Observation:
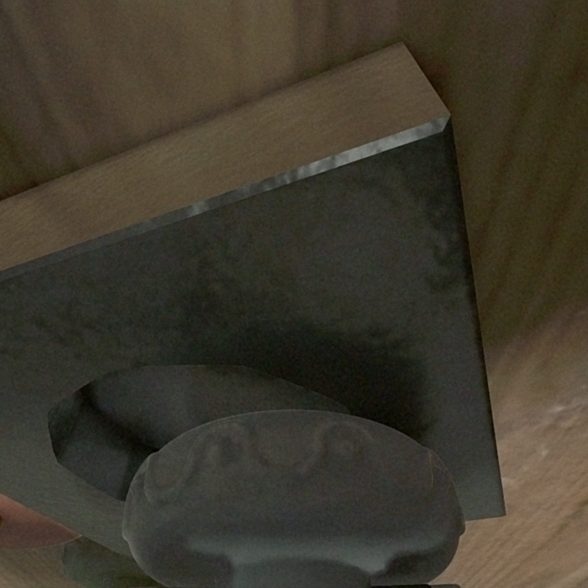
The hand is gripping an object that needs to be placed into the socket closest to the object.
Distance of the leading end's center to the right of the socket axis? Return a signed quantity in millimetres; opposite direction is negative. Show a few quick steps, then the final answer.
Leading end at (293, 477), socket at (212, 459)
Gap along the axis ≈ 3.7 mm
Pushed straight in, it lands at (293, 459)
Its miss has a component of 80.5 px to the right
Scale that way ≈ 4.77 px/mm
Offset = 80.5 / 4.77 = 16.9 mm
So: 16.9
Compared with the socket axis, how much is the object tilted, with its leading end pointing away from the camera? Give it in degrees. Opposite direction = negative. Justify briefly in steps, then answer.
Leading end at (293, 477)
10 mm back along its center line: (293, 530)
If it were straight, that would be at (293, 530)
The difference has a component of 0.1 px further from the camera
At about 2.0 px/mm, that's 0.1 / 2.0 = 0.0 mm
Its tail end leans asin(0.0 / 10) = 0° that way
So: 0
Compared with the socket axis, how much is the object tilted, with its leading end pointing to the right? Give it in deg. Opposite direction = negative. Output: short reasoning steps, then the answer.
Leading end at (293, 477)
10 mm back along its center line: (293, 530)
If it were straight, that would be at (293, 530)
The difference has a component of 0.4 px to the right
At about 5.34 px/mm, that's 0.4 / 5.34 = 0.1 mm
Its tail end leans asin(0.1 / 10) = 1° that way, so its leading end points to the left
So: -1
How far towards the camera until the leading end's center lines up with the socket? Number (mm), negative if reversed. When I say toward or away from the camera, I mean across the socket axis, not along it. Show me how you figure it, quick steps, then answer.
Leading end at (293, 477), socket at (212, 459)
Gap along the axis ≈ 3.7 mm
Pushed straight in, it lands at (293, 459)
Its miss has a component of 4.5 px nearer to the camera
Scale that way ≈ 2.24 px/mm
Offset = 4.5 / 2.24 = 2.0 mm
So: -2.0
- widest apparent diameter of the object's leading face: 277 px
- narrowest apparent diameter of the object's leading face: 123 px
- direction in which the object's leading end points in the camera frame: [0.00, -0.68, 0.73]
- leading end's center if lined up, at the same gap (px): (210, 477)
